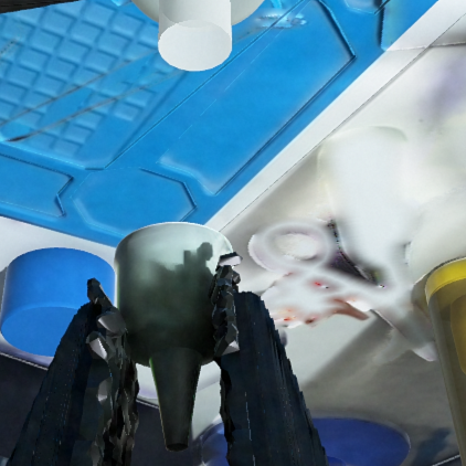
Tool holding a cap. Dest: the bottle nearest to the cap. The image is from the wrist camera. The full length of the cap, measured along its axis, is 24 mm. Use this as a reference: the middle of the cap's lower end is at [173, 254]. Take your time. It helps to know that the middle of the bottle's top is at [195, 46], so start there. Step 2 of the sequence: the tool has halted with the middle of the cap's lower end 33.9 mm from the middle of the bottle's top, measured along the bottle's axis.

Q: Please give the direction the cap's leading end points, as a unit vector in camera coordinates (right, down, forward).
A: [-0.06, -0.74, 0.67]
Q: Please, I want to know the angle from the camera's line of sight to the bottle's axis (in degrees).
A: 46 degrees
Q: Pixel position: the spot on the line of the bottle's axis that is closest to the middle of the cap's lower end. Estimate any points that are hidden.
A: [197, 246]
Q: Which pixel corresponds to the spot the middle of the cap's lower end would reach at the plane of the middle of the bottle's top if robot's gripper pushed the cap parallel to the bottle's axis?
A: [174, 55]
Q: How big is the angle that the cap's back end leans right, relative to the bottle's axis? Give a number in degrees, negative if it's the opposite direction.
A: +1
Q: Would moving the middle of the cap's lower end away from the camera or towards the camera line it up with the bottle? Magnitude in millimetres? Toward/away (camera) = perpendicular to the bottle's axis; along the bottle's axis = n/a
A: Towards, 1.9 mm
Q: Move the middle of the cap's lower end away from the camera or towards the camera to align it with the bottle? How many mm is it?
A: Towards, 1.9 mm
